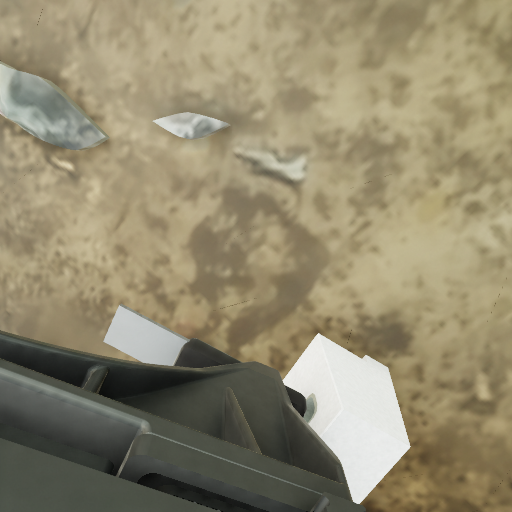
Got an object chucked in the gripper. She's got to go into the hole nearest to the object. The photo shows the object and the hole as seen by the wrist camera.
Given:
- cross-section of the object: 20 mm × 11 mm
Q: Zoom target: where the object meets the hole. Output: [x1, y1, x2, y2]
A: [150, 292, 370, 512]
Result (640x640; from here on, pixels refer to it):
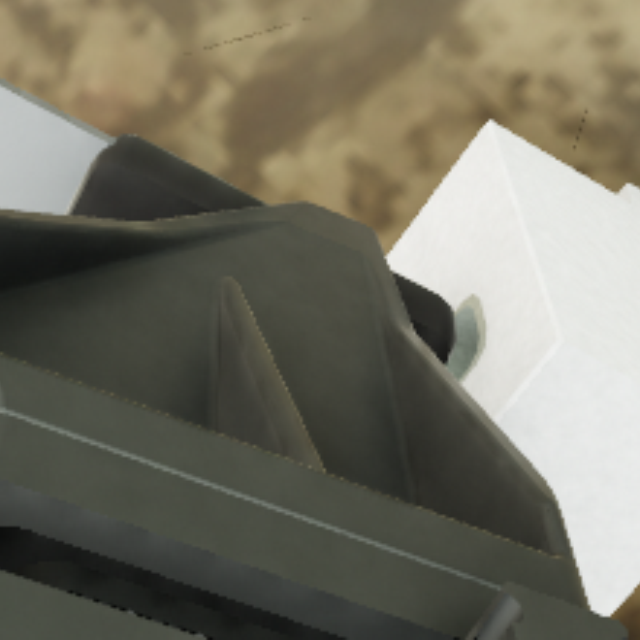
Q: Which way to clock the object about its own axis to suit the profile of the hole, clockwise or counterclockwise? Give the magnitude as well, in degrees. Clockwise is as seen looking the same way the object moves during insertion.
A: 1° counterclockwise
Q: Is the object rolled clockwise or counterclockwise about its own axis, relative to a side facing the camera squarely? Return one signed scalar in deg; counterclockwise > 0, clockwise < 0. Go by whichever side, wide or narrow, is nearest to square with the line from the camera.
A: -32
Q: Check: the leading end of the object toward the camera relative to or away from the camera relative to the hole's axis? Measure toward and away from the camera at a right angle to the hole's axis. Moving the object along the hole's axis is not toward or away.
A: Toward
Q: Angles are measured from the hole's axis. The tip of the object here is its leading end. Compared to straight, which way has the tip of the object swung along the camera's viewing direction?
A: Toward the camera
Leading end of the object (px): [432, 376]
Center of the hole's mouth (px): [434, 375]
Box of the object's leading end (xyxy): [401, 315, 463, 437]
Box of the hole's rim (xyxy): [393, 305, 478, 448]
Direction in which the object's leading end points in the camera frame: [0.88, 0.47, -0.01]
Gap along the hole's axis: 0.002 m
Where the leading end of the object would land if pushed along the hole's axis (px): [442, 381]
